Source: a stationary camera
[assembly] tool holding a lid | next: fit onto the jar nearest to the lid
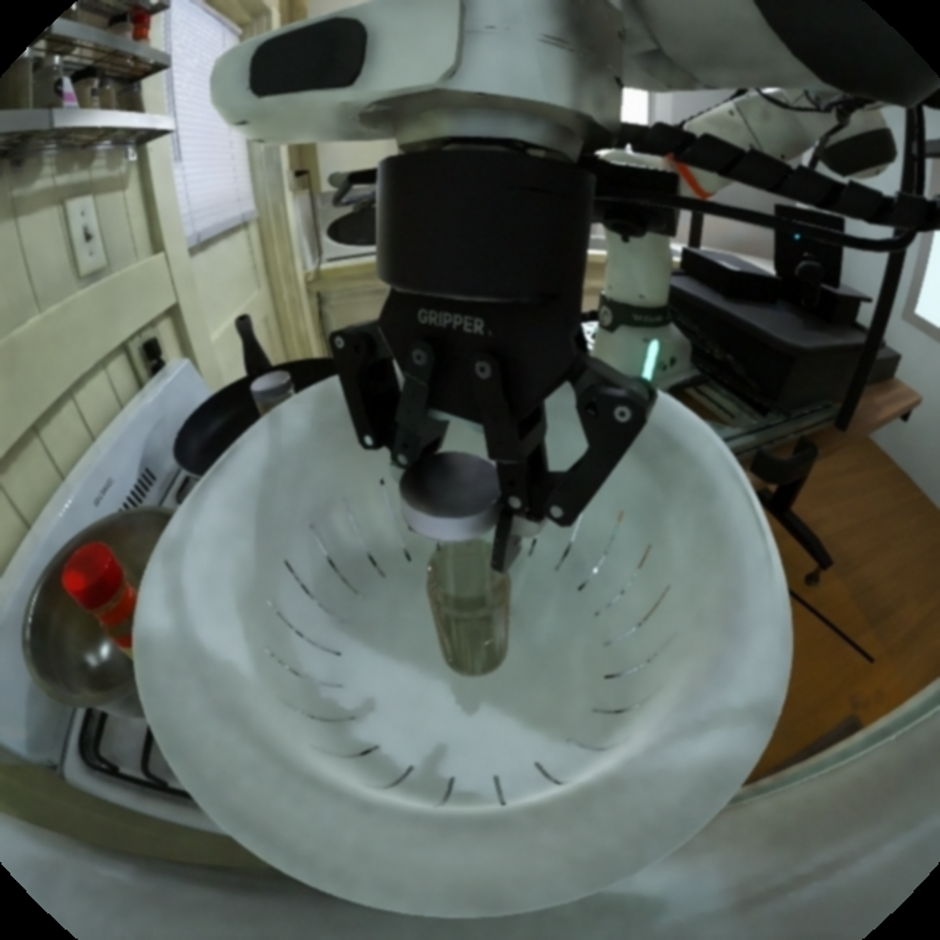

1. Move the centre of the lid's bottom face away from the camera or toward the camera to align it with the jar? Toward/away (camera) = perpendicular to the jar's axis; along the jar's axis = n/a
toward
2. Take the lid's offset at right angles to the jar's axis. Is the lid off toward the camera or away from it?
away
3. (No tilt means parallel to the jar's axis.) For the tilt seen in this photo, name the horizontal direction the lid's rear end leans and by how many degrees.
Right, 4°
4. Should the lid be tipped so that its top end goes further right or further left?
left
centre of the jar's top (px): (467, 566)
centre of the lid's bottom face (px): (452, 505)
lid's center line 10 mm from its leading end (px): (451, 488)
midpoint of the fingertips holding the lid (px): (463, 544)
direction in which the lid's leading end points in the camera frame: [-0.01, 0.79, 0.62]
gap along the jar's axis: 33.9 mm
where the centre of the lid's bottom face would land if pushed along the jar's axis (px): (457, 554)
